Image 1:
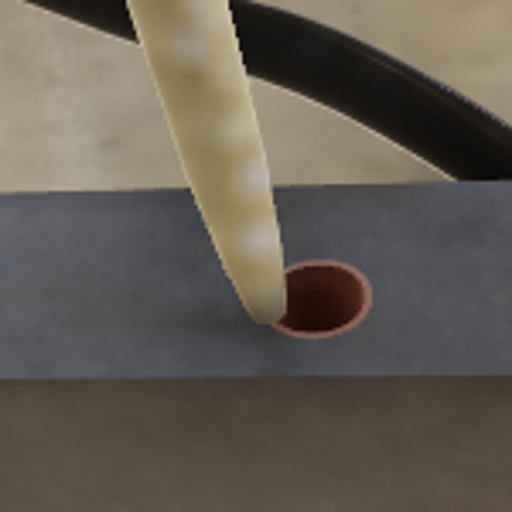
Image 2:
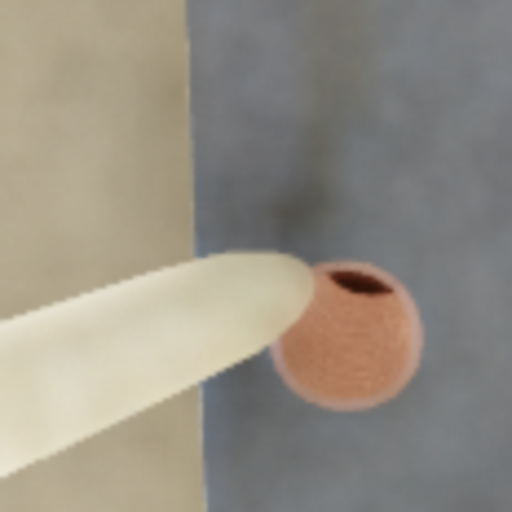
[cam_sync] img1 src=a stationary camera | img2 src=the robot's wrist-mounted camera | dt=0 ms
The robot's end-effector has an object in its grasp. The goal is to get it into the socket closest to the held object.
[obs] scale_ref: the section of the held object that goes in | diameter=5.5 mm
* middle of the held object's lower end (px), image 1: (270, 315)
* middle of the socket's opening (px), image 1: (316, 298)
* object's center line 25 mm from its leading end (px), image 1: (192, 56)
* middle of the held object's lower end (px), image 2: (292, 282)
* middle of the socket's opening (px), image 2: (345, 335)
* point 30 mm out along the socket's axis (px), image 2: (314, 444)
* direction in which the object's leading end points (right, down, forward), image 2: [0.33, 0.02, 0.94]
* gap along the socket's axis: 1 mm
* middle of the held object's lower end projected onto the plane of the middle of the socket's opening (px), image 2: (293, 279)
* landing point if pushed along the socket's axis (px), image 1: (271, 324)
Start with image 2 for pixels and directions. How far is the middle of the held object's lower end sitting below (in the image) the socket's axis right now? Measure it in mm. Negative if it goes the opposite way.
-3
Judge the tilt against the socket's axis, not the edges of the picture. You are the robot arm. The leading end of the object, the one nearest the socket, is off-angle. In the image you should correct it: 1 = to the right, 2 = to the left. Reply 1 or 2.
2
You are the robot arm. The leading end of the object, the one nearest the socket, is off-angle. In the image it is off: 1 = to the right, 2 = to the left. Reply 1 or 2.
1
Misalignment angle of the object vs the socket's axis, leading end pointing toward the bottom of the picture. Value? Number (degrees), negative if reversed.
5
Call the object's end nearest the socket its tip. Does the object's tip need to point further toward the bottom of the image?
No
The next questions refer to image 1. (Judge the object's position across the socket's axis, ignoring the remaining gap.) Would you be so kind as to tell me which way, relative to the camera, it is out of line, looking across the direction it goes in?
Toward the camera
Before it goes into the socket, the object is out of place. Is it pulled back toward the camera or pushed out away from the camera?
Pulled back
